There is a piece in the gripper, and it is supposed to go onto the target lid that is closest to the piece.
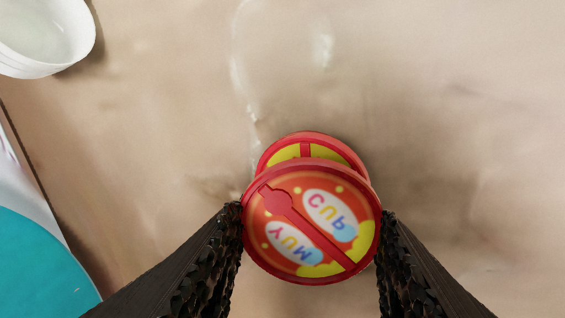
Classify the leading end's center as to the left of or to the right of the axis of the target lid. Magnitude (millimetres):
Right, 6 mm
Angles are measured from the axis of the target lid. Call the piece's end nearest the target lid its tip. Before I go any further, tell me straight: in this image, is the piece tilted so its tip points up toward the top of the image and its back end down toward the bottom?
Yes
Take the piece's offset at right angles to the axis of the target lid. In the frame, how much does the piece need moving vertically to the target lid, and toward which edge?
1 mm, toward the top edge
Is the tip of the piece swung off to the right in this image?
No.
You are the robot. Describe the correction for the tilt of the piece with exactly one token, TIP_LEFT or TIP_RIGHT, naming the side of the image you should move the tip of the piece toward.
TIP_RIGHT
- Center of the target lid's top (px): (307, 194)
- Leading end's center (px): (309, 223)
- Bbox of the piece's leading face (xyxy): [239, 157, 383, 278]
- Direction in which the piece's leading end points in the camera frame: [0.11, -0.39, 0.92]
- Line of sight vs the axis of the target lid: 29°
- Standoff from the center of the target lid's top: 20 mm
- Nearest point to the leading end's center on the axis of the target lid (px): (291, 217)
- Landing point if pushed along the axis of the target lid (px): (322, 199)
